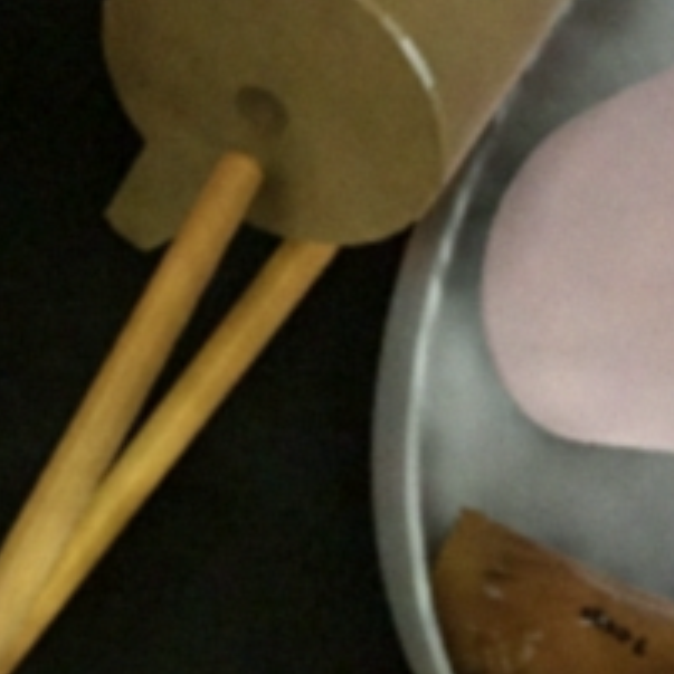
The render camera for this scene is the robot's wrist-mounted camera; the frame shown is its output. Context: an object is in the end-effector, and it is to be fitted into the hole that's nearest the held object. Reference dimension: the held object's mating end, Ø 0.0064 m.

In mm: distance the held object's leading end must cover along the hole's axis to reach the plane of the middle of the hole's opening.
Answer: 6.7 mm
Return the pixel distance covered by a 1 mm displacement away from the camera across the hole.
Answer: 5.4
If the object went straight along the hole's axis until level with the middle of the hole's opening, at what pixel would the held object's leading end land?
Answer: [276, 115]
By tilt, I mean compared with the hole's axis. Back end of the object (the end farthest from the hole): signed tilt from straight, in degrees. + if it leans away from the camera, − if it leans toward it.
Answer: 5.6°
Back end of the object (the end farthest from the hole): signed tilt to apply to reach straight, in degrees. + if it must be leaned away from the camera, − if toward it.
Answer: -5.6°
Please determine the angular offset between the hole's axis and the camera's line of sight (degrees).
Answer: 57.1
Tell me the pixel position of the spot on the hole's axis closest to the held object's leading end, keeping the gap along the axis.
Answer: [230, 156]
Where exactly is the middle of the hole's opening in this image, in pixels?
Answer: [261, 110]
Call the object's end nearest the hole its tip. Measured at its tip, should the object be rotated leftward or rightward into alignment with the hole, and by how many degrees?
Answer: Rightward, 5.6°
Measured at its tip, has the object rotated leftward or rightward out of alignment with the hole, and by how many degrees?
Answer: Leftward, 5.6°
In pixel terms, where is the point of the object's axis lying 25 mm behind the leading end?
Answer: [140, 351]
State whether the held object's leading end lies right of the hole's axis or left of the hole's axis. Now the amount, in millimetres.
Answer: 1.8 mm right
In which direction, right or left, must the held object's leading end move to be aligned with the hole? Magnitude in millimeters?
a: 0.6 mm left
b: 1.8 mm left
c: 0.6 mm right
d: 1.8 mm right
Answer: b
